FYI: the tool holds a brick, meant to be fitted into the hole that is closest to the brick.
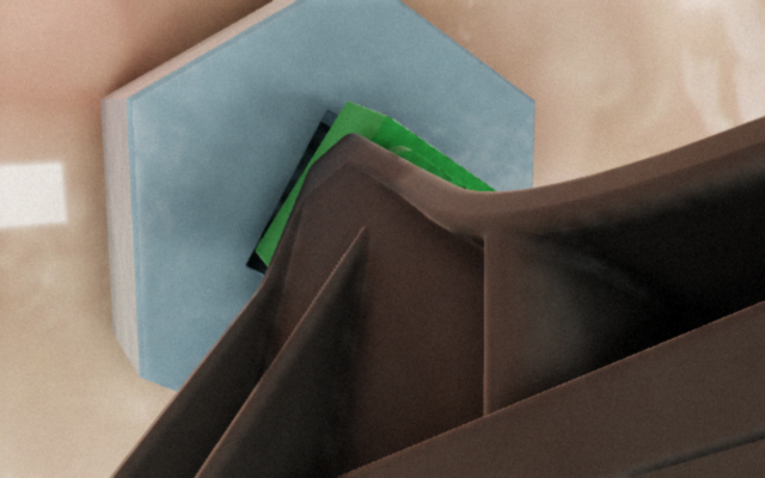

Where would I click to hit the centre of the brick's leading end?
(368, 216)

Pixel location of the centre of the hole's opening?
(357, 226)

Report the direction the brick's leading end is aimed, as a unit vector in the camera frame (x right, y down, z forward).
[-0.37, -0.28, 0.88]

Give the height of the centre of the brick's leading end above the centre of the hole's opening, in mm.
3.2

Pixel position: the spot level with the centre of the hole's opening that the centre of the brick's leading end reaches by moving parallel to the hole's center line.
(361, 214)

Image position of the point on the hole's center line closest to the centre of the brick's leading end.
(364, 229)

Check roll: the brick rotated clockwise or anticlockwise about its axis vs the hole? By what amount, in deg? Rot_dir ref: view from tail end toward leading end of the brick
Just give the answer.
1° clockwise

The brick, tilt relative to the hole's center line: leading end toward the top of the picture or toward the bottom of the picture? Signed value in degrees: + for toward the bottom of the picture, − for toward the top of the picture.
-9

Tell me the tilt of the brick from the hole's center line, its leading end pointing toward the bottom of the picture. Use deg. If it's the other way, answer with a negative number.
-9

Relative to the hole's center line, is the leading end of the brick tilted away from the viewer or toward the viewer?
Away

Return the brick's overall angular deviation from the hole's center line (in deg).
9
